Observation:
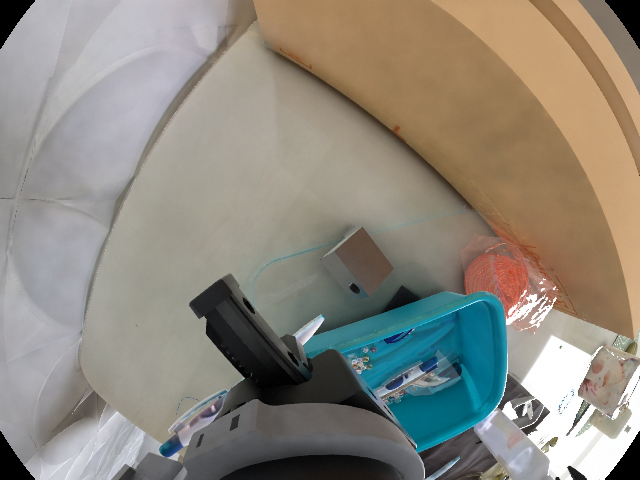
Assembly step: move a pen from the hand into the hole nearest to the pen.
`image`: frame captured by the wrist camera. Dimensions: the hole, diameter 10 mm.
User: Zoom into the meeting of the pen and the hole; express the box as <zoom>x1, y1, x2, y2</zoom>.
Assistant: <zoom>270, 260, 370, 360</zoom>
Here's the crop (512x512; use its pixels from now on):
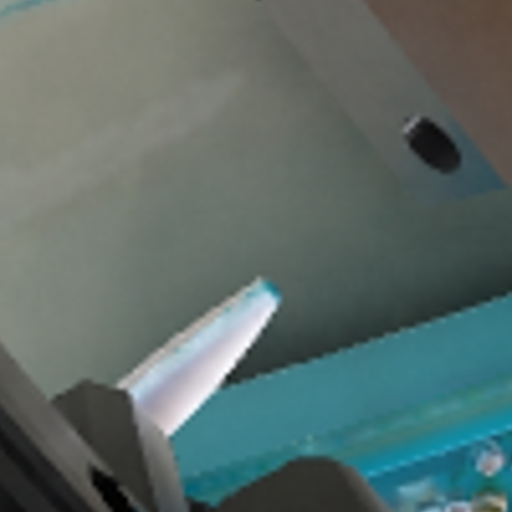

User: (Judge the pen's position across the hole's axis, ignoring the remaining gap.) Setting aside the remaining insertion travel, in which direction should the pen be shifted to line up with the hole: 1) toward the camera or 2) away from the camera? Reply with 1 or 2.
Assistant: 1

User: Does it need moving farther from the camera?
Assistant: No.

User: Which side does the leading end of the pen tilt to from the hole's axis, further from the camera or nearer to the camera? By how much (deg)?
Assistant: 2° nearer

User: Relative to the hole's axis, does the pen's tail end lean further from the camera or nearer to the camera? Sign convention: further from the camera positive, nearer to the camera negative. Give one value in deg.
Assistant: 2
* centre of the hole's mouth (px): (431, 144)
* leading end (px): (272, 287)
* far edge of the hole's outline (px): (418, 157)
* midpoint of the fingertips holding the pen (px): (83, 452)
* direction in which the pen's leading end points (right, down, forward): [0.68, -0.54, 0.50]
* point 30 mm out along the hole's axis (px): (286, 291)
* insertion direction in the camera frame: [0.67, -0.53, 0.52]
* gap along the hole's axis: 0.0298 m
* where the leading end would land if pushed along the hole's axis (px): (415, 145)
